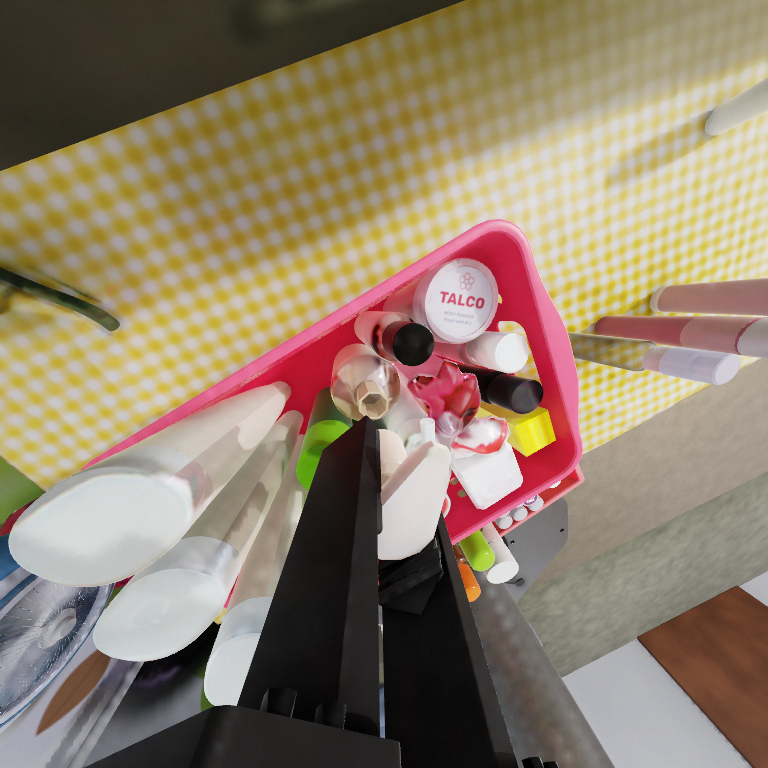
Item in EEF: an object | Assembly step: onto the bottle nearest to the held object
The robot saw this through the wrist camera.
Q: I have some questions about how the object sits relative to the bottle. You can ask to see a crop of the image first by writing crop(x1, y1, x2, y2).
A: crop(240, 340, 500, 600)
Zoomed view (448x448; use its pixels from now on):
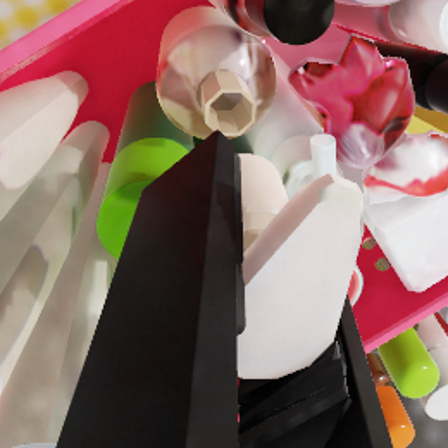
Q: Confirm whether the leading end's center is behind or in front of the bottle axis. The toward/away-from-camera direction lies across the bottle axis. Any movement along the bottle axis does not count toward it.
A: Behind
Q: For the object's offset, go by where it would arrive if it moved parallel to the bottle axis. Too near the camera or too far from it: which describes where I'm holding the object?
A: Too far from it.
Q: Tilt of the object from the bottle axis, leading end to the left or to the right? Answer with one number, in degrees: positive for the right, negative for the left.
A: +4
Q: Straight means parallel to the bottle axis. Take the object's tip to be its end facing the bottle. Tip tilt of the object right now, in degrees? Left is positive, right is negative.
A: -4°
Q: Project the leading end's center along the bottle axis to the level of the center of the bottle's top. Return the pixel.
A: [227, 137]
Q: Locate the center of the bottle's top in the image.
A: [231, 112]
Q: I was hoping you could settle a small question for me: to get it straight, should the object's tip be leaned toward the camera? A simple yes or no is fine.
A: No
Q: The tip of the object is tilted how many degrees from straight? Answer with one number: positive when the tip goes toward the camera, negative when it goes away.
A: +3°
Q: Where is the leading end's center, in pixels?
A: [241, 187]
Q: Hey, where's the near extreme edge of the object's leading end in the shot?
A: [231, 155]
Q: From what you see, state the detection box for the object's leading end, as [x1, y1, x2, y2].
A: [201, 153, 280, 218]
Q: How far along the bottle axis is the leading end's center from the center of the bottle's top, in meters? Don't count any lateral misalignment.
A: 0.0331 m
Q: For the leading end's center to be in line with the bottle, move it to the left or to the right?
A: Right
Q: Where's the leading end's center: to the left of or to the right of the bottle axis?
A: Left
